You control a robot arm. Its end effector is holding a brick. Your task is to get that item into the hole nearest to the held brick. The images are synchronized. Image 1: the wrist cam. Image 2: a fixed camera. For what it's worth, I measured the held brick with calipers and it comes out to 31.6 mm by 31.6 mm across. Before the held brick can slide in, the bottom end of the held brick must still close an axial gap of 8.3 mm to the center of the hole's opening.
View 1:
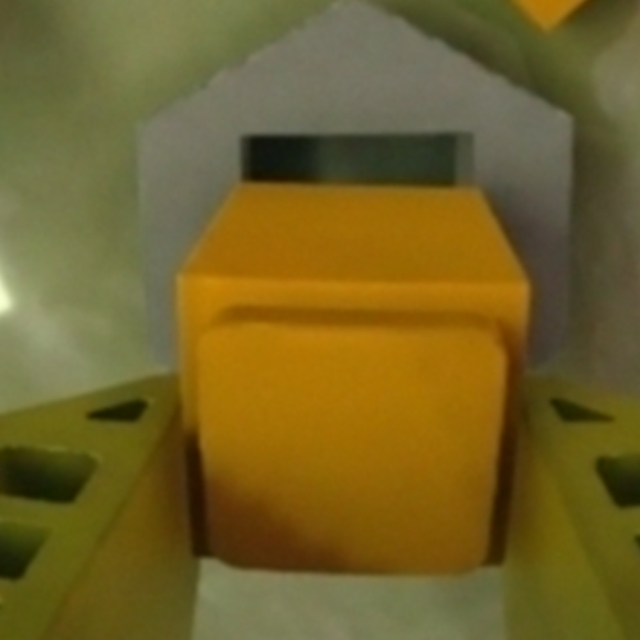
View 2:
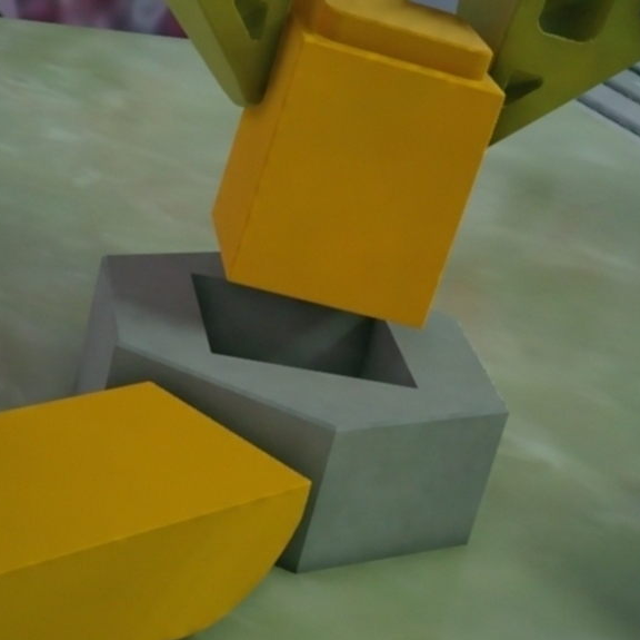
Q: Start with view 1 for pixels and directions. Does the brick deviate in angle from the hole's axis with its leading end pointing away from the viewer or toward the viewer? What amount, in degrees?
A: 0 degrees

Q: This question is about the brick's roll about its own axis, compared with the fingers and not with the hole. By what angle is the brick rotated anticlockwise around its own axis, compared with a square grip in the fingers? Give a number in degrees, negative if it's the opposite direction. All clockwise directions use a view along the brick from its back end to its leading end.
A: -1

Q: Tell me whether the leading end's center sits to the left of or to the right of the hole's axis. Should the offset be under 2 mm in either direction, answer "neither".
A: neither

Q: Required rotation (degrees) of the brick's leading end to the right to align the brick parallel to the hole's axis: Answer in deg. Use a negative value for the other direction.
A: -3

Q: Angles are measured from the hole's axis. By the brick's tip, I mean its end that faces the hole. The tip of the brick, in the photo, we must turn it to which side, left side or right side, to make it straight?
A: left

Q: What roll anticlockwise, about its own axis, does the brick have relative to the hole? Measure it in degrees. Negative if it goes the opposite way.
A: -2

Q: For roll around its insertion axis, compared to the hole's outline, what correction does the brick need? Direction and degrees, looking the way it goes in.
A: Counterclockwise 2°

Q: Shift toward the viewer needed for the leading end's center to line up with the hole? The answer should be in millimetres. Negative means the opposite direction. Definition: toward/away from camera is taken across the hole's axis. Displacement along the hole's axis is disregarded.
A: 4.8

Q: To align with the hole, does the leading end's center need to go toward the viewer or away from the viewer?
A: Toward
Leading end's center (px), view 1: (356, 299)
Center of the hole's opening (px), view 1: (358, 247)
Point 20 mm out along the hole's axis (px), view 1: (366, 292)
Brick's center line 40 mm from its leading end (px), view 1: (350, 446)
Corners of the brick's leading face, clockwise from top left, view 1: (238, 181), (479, 188), (467, 404), (240, 398)
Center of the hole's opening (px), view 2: (300, 328)
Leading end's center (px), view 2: (312, 270)
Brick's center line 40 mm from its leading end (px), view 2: (391, 31)
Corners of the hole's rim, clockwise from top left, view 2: (190, 272), (379, 306), (418, 389), (211, 353)
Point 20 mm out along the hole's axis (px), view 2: (331, 212)
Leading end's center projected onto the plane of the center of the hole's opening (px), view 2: (300, 317)
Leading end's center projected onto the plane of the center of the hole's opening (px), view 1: (353, 280)

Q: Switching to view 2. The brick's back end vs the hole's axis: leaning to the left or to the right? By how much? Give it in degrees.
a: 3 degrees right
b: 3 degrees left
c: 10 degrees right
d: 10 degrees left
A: a

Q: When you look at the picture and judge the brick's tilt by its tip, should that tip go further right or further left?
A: The tip should go further right.
